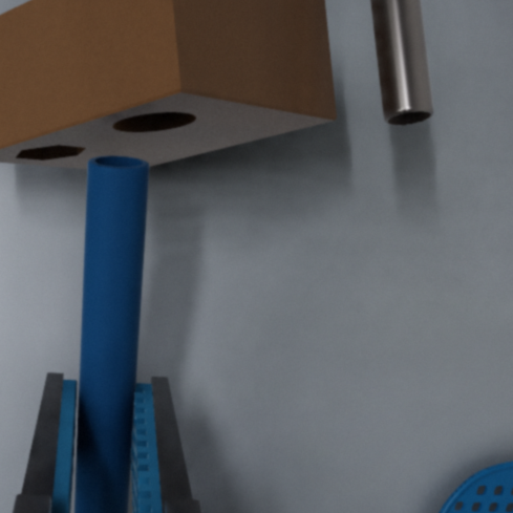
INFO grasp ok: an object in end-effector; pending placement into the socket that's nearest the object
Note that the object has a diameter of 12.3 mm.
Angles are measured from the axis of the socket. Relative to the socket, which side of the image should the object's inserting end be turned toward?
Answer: Left
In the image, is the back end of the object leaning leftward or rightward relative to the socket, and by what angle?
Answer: Leftward, 9°
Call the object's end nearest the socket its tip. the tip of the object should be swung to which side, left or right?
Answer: left
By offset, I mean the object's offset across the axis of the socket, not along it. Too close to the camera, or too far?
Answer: Too close.
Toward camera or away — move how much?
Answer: 2.7 mm away from the camera.
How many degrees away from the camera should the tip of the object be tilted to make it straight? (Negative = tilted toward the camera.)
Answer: 22°
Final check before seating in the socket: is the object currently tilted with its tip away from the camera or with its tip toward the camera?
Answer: It is tilted with its tip 22° toward the camera.
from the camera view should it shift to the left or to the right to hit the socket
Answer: to the right
